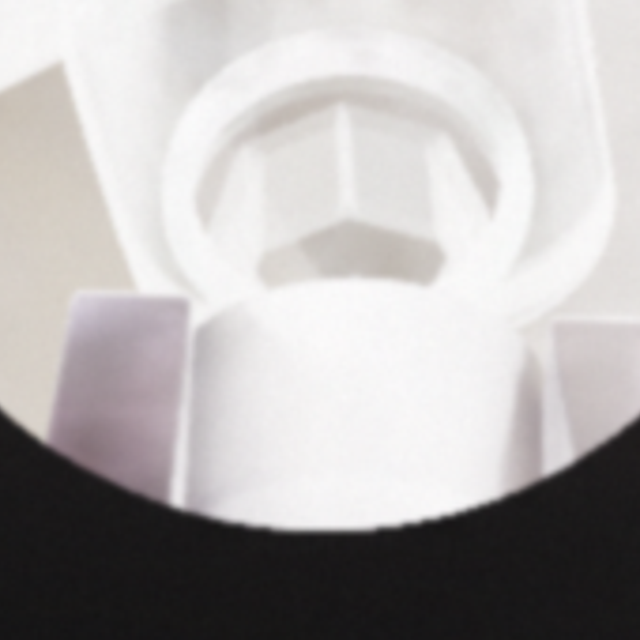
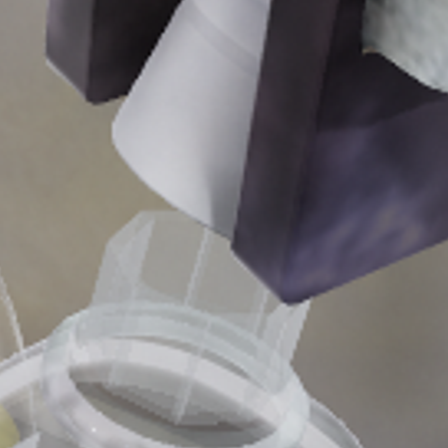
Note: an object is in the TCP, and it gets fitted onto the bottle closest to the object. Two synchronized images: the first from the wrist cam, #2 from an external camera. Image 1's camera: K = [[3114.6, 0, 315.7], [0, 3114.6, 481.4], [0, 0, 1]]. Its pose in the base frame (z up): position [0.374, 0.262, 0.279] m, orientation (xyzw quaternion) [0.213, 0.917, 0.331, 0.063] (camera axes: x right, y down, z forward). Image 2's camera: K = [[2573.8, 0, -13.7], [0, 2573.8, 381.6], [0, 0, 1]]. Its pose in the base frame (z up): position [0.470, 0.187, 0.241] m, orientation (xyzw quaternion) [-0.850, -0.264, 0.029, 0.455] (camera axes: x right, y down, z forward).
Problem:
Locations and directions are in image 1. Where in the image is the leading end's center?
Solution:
[355, 394]
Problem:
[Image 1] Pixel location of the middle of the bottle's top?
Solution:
[354, 319]
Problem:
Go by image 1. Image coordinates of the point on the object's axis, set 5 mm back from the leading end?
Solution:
[354, 462]
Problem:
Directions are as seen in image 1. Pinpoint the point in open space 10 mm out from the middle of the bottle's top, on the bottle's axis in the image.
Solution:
[360, 419]
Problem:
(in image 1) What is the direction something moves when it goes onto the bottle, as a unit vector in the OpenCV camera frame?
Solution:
[-0.02, -0.63, 0.77]
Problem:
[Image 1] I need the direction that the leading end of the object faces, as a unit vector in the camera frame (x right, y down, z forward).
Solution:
[0.01, -0.82, 0.57]
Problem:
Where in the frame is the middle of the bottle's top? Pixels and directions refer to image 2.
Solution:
[211, 265]
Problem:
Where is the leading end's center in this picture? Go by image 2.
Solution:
[232, 189]
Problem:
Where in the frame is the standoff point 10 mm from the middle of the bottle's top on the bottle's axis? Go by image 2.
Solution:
[240, 167]
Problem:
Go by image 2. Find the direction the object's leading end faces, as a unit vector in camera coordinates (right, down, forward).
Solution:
[-0.42, 0.80, 0.43]
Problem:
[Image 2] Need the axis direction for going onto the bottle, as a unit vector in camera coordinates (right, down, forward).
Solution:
[-0.19, 0.79, 0.58]
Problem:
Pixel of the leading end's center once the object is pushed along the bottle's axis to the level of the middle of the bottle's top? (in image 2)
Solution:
[210, 267]
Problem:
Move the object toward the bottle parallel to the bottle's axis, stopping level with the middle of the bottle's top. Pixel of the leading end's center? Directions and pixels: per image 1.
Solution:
[350, 315]
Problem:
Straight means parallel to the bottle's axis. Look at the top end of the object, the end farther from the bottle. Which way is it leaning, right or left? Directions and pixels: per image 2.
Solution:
Right
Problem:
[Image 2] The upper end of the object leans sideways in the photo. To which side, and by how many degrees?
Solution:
Right, 12.2°
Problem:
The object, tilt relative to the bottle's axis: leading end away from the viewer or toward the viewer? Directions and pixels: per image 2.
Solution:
Toward
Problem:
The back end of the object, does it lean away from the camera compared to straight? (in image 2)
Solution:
Yes
